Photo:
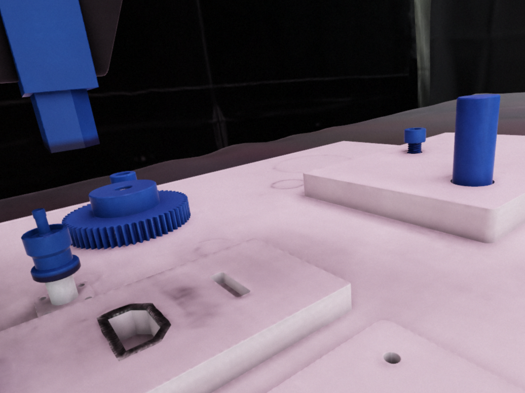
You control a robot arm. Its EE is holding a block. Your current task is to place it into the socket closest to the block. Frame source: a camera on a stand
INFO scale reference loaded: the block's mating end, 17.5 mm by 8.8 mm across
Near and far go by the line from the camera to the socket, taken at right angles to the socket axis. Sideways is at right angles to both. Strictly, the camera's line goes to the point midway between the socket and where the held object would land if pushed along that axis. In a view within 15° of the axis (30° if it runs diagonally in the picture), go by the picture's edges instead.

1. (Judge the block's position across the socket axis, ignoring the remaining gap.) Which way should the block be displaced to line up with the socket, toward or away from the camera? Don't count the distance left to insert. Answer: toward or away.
away
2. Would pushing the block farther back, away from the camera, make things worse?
No
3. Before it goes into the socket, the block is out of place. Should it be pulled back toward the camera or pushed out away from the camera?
Pushed out
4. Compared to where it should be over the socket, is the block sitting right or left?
left
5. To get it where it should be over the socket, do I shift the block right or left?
right
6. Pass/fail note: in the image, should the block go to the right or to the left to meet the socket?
To the right
